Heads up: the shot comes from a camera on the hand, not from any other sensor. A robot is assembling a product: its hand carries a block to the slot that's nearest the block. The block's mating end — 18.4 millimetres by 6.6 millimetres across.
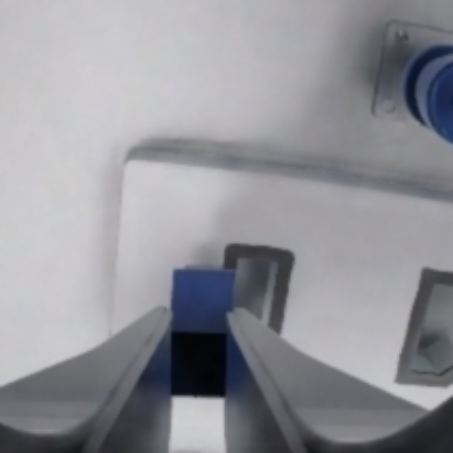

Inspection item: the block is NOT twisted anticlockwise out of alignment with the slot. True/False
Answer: False
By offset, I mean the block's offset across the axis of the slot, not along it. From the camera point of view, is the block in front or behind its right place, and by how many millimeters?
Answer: In front, 1 mm
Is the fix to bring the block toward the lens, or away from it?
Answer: Away from the lens, 1 mm.
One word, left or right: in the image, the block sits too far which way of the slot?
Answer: left
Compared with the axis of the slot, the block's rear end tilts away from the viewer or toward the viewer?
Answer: toward
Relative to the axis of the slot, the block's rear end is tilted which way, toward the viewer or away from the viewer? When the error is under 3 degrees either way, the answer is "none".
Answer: toward
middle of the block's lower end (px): (202, 317)
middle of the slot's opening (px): (250, 310)
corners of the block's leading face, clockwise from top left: (184, 265), (223, 266), (219, 368), (182, 367)
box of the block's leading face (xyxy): [182, 265, 223, 368]
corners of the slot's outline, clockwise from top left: (237, 257), (280, 262), (262, 360), (222, 355)
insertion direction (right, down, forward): [0.03, -0.48, 0.88]
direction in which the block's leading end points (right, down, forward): [0.04, -0.32, 0.95]
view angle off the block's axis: 15 degrees
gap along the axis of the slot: 4 mm
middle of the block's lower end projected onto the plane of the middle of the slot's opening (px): (202, 306)
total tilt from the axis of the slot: 10 degrees
